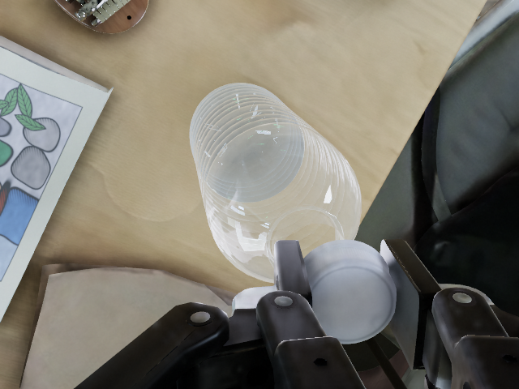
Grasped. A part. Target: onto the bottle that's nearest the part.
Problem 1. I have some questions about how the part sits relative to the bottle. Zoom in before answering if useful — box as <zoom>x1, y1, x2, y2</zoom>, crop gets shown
<zoom>180, 160, 380, 360</zoom>
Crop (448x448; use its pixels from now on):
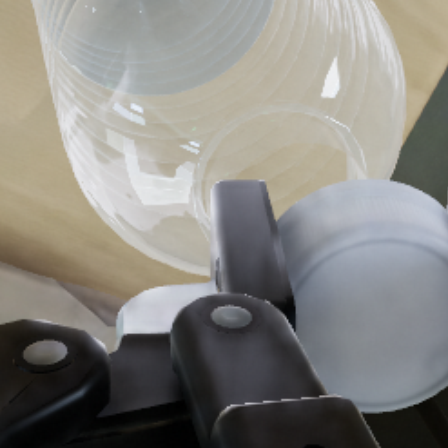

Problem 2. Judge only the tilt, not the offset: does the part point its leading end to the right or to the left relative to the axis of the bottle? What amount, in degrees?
Right, 8 deg

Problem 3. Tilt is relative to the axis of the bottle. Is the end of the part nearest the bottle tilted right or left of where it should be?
right

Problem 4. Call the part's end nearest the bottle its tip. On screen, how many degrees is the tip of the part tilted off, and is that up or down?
2°, up

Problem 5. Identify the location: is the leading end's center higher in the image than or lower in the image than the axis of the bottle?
Higher

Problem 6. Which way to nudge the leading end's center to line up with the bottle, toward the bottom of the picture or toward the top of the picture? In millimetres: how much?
Down, 0.6 mm

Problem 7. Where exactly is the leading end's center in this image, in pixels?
(361, 275)

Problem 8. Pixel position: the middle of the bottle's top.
(282, 191)

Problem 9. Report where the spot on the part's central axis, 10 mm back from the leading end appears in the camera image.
(375, 316)

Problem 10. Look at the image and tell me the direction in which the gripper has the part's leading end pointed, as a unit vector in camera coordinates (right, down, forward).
[-0.03, -0.36, 0.93]

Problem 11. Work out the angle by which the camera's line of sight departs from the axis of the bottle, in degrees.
28 deg

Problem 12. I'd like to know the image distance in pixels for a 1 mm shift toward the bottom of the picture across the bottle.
6.0

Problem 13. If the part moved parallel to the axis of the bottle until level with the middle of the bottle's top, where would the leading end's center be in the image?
(303, 185)

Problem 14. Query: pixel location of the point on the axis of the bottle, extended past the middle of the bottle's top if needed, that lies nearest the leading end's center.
(337, 282)

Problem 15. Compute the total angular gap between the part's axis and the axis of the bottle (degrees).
8 deg
